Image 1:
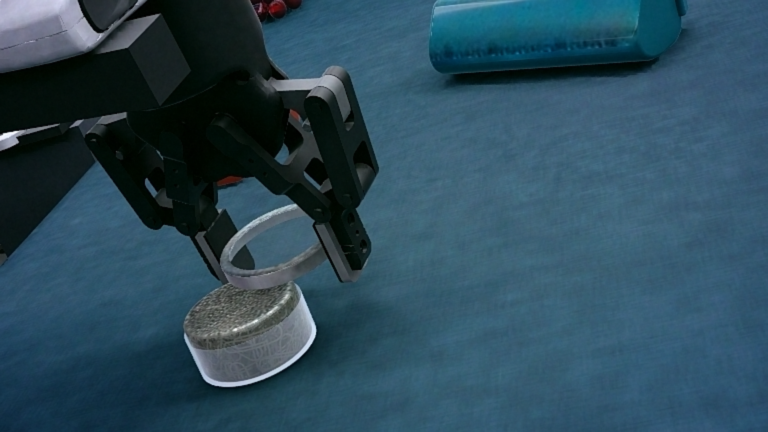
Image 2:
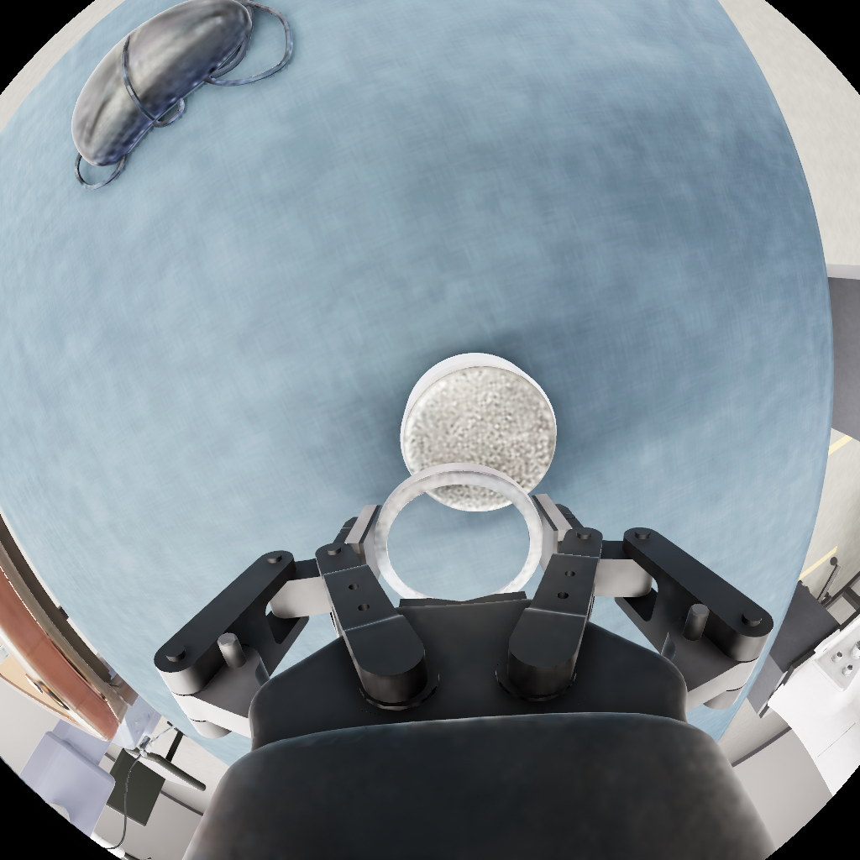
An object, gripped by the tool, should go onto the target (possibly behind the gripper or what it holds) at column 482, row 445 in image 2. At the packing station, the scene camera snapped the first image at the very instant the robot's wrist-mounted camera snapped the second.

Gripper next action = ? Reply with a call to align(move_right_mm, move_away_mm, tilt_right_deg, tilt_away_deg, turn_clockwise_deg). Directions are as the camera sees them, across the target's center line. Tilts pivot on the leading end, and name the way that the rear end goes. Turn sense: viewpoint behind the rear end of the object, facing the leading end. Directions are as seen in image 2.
align(14.5, -33.6, 0, 5, 0)
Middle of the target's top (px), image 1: (237, 302)
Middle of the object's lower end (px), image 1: (284, 250)
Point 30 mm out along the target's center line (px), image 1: (213, 248)
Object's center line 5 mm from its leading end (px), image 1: (281, 242)
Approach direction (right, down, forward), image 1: [0.32, 0.86, 0.39]
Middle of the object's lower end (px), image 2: (458, 539)
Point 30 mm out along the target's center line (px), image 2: (494, 484)
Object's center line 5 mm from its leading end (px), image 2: (458, 546)
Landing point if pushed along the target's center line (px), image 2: (457, 530)
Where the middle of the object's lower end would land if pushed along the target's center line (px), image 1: (289, 261)
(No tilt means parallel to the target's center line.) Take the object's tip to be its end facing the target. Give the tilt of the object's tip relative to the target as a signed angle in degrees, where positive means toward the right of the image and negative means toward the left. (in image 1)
+3°
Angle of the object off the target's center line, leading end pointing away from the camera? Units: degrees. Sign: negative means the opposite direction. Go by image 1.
4
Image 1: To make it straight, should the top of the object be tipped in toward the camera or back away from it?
It should be tipped 4 degrees back away from the camera.
